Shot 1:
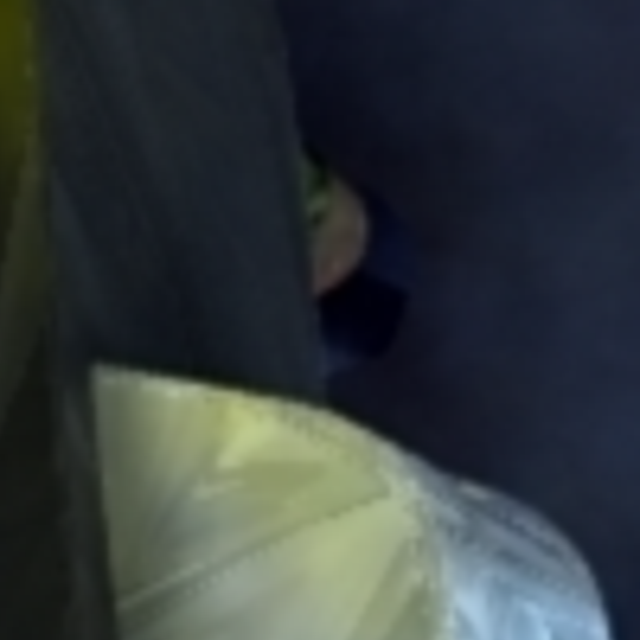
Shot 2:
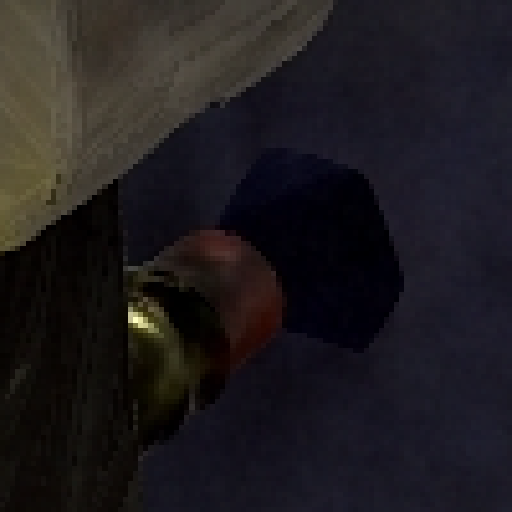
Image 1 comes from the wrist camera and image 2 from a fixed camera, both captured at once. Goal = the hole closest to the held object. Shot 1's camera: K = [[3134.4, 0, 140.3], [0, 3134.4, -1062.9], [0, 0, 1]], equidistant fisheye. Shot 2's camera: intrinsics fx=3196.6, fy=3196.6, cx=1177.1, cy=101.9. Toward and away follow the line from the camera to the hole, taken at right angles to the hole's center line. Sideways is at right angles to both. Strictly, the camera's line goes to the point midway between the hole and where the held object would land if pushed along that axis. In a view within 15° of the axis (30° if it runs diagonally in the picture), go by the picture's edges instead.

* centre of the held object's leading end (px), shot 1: (315, 242)
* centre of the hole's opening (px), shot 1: (319, 274)
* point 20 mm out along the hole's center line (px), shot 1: (149, 197)
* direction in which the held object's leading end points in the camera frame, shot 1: [0.49, 0.64, 0.59]
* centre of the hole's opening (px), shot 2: (308, 257)
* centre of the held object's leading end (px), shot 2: (233, 283)
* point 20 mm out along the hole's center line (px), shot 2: (18, 383)
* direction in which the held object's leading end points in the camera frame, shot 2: [0.33, -0.40, 0.86]
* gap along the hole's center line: 3.7 mm
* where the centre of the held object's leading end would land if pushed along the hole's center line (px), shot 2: (282, 262)
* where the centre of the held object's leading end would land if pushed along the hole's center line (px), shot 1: (344, 255)
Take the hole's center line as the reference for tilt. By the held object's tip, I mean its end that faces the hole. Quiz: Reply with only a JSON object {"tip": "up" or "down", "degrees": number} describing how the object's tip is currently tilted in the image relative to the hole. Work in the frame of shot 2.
{"tip": "up", "degrees": 11}
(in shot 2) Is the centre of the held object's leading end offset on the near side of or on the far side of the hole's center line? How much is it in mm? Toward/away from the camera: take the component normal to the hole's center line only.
1.6 mm to the far side
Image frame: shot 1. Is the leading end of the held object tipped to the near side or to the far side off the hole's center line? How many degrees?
9 degrees to the near side
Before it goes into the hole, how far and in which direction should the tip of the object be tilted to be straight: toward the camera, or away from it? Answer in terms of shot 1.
9° away from the camera
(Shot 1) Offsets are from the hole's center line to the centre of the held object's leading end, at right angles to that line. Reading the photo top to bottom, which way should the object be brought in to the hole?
Toward the bottom
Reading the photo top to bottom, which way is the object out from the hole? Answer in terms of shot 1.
Toward the top
